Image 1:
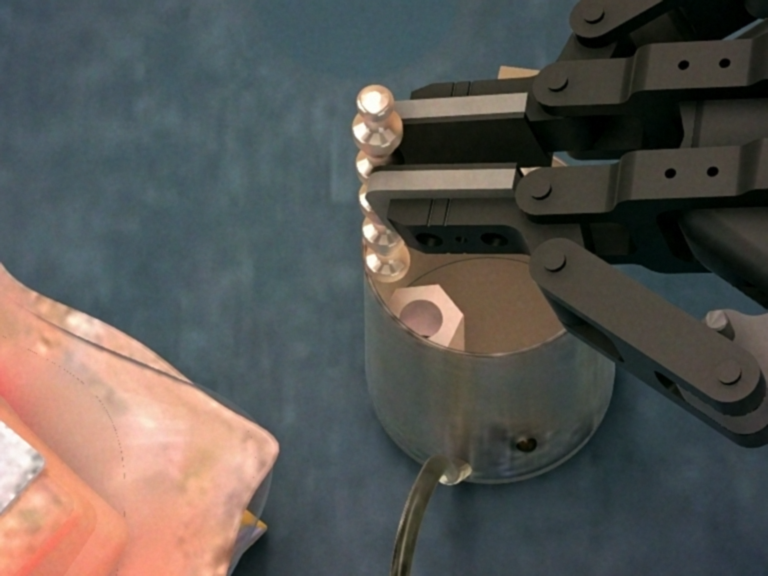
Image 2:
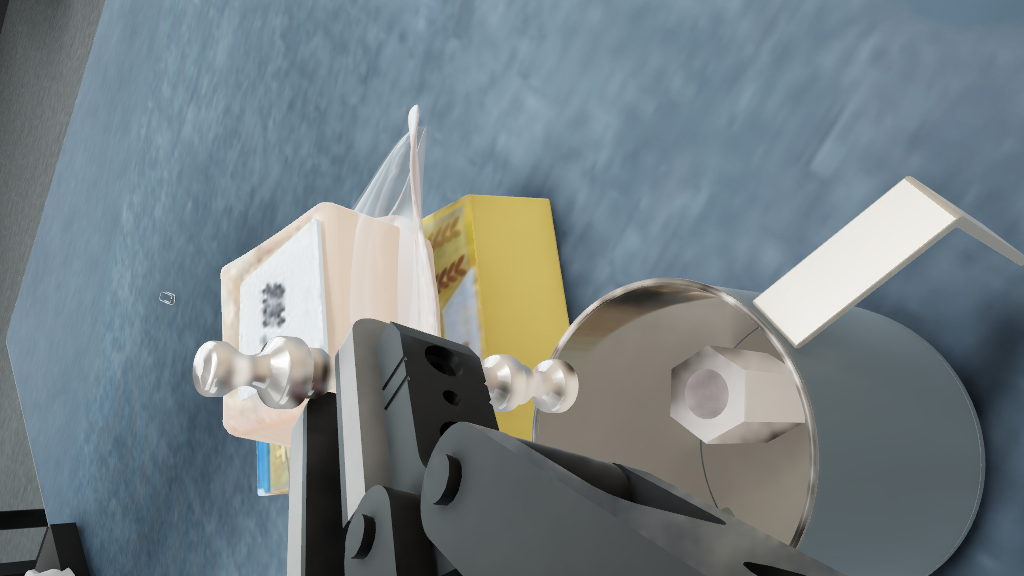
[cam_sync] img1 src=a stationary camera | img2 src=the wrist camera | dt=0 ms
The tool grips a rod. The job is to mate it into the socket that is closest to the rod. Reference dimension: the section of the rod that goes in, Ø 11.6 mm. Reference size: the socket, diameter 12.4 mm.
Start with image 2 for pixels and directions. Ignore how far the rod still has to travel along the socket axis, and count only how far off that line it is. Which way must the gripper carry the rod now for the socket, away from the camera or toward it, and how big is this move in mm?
Toward the camera, 9.2 mm.
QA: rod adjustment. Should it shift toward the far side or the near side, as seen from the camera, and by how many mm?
Near side, 9.2 mm
